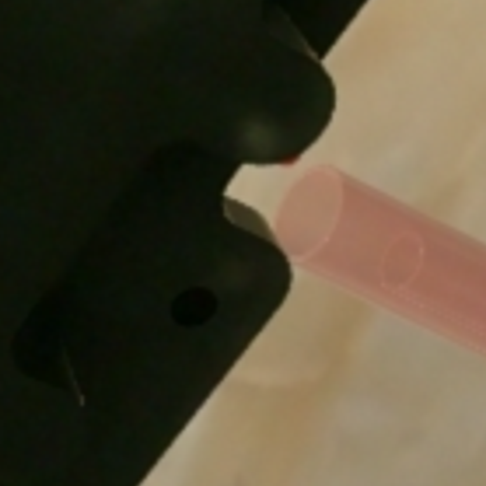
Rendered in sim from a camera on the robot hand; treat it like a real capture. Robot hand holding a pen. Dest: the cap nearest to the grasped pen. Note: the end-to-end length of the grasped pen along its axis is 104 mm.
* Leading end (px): (298, 159)
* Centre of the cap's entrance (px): (306, 213)
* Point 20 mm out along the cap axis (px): (175, 148)
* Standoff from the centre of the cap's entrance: 6 mm
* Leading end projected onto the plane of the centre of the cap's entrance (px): (333, 177)
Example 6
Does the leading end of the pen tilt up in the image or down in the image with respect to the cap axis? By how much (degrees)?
0°
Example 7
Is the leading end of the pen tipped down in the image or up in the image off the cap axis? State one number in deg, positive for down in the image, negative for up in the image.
0
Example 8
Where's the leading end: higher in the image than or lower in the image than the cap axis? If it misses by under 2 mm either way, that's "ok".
Higher
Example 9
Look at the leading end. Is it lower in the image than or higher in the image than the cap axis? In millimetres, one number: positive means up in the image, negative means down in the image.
5
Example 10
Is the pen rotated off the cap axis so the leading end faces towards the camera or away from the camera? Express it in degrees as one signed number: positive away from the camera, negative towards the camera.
0
